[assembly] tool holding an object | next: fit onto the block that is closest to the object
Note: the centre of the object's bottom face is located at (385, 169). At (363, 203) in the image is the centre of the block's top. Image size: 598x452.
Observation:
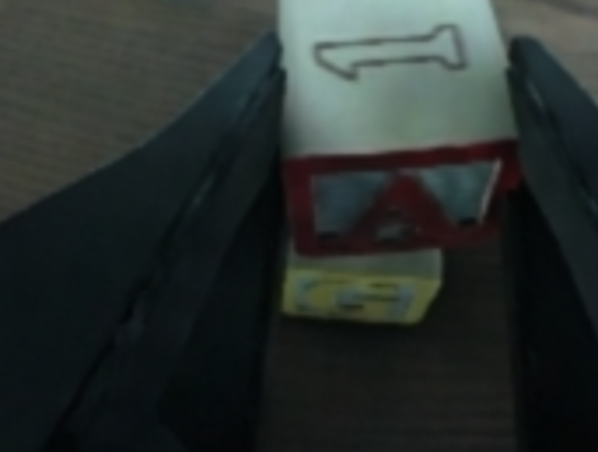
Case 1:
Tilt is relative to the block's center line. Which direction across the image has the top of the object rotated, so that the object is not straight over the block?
Left
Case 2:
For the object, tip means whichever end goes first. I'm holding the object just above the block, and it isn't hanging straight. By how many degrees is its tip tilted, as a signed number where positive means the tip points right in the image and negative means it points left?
4°
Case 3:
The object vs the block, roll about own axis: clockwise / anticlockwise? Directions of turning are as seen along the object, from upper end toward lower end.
Anticlockwise
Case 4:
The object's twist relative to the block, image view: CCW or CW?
CCW
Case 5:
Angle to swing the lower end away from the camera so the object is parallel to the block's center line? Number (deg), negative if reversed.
1
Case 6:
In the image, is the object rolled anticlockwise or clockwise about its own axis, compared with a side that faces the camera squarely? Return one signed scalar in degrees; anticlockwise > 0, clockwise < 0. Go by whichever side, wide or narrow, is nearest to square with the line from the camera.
11
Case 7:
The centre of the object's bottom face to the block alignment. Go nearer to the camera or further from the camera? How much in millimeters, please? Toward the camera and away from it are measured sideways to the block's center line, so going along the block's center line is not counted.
5.0 mm further
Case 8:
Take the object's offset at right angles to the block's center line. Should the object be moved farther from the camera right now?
Yes
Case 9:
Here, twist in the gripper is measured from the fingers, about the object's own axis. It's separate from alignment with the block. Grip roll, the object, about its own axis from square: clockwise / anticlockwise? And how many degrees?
8° anticlockwise
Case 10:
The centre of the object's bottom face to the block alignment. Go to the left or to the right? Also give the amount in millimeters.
2.4 mm left
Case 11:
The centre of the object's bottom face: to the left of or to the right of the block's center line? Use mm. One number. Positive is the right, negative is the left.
2.4
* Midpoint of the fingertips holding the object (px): (399, 67)
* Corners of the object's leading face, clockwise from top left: (291, 99), (457, 89), (494, 242), (297, 259)
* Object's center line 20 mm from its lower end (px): (391, 97)
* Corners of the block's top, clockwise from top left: (295, 129), (438, 142), (441, 280), (277, 267)
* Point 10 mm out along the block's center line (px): (368, 179)
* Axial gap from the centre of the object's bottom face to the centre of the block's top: 23.7 mm
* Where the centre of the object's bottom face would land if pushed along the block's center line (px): (370, 228)
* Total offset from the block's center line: 5.5 mm
